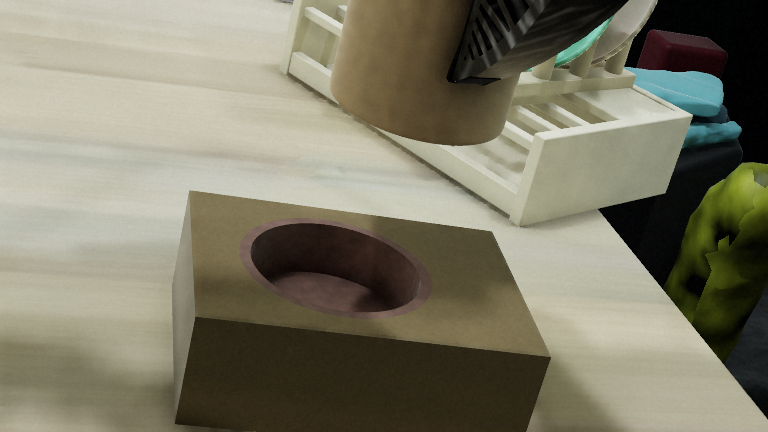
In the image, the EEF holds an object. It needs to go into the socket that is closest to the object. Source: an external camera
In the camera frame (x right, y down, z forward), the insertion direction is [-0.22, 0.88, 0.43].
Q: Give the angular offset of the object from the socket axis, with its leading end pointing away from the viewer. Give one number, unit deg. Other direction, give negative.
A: +1.5

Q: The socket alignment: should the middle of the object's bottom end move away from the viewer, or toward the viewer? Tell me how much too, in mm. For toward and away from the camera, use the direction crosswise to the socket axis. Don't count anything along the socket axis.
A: Toward, 3 mm

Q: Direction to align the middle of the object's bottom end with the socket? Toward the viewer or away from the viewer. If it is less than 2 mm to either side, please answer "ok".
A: Toward
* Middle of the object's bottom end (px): [416, 105]
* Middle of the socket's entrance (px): [336, 265]
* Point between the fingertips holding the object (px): [437, 34]
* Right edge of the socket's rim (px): [420, 286]
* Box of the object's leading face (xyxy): [328, 67, 503, 147]
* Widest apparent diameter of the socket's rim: 174 px
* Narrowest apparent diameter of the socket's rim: 81 px
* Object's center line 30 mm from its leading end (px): [440, 18]
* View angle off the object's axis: 68.3°
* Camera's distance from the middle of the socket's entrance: 44.8 cm
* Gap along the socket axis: 62 mm
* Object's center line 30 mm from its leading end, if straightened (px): [439, 17]
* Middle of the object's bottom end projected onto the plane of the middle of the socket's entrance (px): [374, 269]
